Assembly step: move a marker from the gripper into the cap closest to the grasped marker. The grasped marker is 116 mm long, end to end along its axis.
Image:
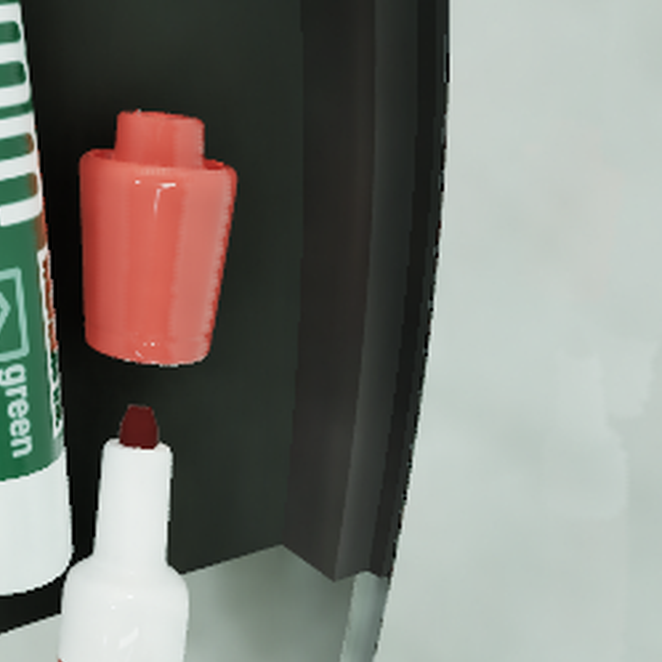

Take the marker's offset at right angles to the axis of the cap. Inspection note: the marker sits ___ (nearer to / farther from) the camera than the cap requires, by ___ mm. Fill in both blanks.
Nearer to, 3 mm
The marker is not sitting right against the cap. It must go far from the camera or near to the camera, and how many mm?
Far from the camera, by 3 mm.
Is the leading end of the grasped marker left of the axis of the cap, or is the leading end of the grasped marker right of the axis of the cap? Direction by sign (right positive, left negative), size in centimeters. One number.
0.0
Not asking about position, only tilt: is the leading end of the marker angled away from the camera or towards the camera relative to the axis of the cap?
away
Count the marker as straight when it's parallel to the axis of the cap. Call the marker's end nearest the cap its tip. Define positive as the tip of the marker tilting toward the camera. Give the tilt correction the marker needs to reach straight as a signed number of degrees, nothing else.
13
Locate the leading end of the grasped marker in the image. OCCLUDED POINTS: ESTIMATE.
(140, 406)
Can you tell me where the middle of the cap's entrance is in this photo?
(146, 345)
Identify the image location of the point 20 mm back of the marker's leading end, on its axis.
(129, 554)
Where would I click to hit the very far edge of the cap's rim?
(147, 330)
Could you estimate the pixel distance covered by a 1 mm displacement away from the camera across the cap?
2.3
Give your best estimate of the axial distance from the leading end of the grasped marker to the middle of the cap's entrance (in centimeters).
0.7
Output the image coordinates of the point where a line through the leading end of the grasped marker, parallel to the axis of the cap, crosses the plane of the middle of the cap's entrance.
(144, 352)
